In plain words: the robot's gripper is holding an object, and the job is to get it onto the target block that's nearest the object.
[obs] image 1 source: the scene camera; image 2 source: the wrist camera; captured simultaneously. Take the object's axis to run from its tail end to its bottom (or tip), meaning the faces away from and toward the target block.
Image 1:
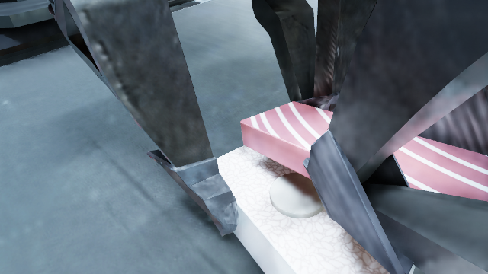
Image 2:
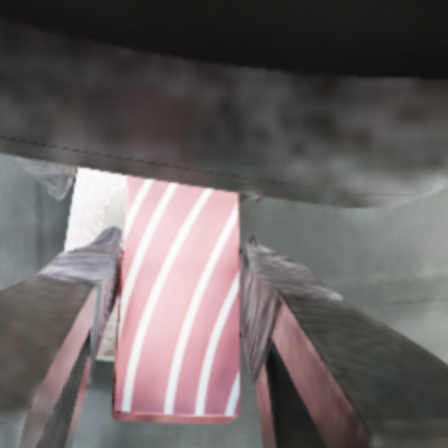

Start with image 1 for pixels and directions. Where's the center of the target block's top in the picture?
(298, 191)
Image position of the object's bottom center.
(350, 168)
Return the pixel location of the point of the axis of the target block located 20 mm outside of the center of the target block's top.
(300, 142)
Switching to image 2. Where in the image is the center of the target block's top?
(141, 219)
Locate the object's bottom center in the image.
(177, 258)
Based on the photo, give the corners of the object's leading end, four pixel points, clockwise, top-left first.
(132, 117), (229, 127), (233, 426), (111, 420)
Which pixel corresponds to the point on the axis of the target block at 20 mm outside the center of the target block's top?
(142, 195)
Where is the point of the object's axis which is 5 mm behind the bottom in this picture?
(180, 248)
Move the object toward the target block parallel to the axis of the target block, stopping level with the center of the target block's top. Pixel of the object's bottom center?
(173, 269)
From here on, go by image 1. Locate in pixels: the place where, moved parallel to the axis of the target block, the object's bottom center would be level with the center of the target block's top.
(345, 200)
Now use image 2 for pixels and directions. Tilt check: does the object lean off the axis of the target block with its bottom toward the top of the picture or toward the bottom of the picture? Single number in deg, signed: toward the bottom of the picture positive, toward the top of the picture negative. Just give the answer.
+12.1
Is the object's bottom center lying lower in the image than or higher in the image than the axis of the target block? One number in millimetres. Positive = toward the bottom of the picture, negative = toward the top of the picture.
+12.3
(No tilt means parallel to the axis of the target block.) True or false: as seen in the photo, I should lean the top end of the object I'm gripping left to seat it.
True
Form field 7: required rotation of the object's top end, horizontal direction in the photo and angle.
Left, 3.9°
